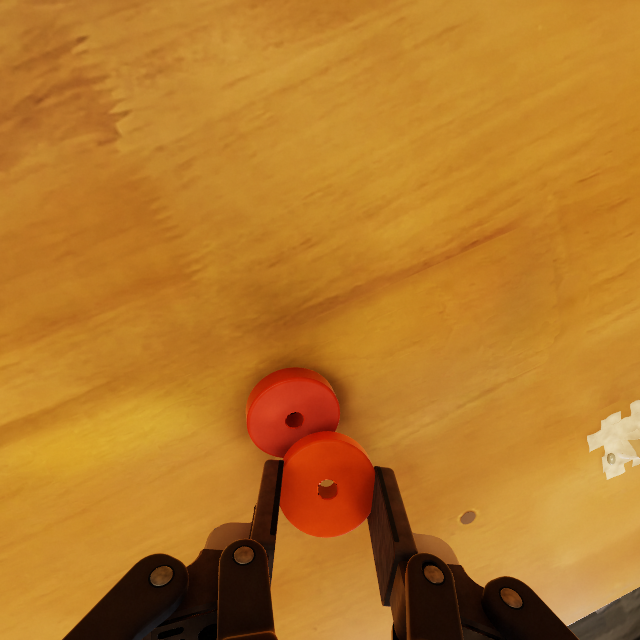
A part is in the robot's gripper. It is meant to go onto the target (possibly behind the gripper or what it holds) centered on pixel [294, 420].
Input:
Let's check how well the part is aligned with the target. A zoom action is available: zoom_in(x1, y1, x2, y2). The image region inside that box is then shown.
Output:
zoom_in(180, 320, 460, 600)
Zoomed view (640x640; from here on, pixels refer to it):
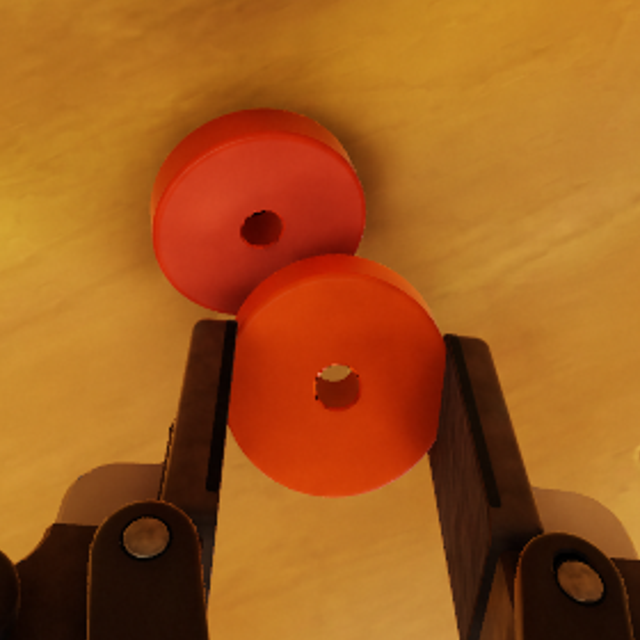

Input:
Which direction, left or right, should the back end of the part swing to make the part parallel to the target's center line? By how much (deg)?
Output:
right, 5°

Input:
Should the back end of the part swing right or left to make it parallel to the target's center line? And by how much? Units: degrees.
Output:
right, 5°

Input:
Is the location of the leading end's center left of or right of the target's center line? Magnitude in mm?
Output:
right, 5.4 mm

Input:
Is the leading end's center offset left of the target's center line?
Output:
no

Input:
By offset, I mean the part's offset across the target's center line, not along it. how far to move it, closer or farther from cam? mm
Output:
closer, 22.0 mm

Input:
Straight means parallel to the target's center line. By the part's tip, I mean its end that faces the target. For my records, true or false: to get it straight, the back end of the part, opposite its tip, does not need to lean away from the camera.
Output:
False
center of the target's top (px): (262, 229)
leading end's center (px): (333, 359)
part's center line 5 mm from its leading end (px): (335, 373)
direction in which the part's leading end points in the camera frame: [-0.05, -0.05, 1.00]
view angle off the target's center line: 36°
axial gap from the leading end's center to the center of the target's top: 10.2 mm
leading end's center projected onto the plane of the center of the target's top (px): (320, 318)
